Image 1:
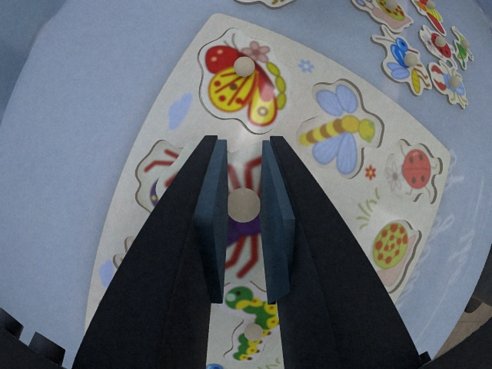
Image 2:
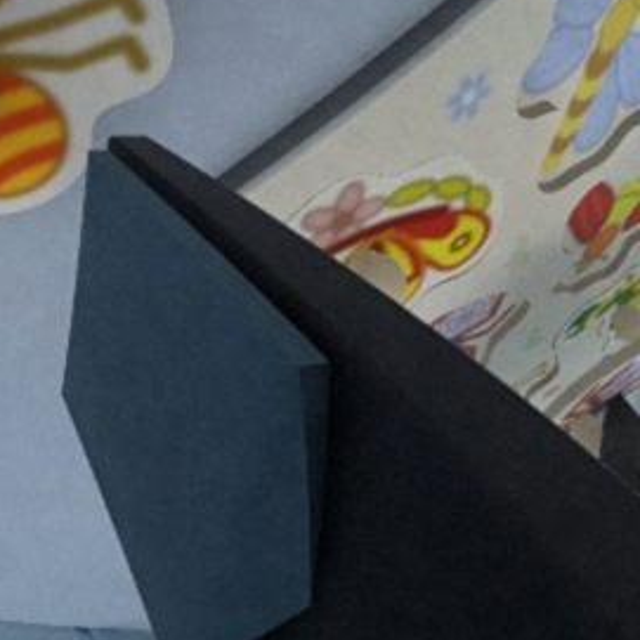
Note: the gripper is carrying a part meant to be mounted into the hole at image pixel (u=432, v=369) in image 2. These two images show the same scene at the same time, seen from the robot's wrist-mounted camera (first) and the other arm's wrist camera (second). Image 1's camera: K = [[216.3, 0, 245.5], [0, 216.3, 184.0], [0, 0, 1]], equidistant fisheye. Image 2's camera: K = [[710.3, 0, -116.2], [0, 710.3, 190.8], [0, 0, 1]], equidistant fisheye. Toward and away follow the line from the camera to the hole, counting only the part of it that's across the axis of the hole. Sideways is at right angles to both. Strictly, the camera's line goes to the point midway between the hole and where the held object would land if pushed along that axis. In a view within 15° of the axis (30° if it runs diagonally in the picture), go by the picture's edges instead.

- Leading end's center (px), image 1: (237, 212)
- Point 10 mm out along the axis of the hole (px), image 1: (182, 189)
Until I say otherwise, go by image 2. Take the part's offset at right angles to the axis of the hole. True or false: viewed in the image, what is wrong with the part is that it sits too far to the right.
True
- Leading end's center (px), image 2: (572, 412)
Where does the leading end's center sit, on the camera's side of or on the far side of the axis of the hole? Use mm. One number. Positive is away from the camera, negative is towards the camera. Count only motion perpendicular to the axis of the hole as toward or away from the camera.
-3.3
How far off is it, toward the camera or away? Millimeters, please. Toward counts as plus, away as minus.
+3.3 mm
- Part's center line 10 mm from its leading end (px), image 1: (237, 216)
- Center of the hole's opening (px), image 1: (187, 188)
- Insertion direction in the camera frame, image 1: [-0.03, -0.02, 1.00]
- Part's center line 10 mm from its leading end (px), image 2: (588, 445)
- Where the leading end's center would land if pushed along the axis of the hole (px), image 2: (514, 306)
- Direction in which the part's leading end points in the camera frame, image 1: [-0.02, -0.03, 1.00]
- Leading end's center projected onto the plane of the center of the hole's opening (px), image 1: (238, 202)
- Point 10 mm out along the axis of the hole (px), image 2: (446, 398)
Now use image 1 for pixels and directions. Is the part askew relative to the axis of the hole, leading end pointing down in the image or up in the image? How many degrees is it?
0°
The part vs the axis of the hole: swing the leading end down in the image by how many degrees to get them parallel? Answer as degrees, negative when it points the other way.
0
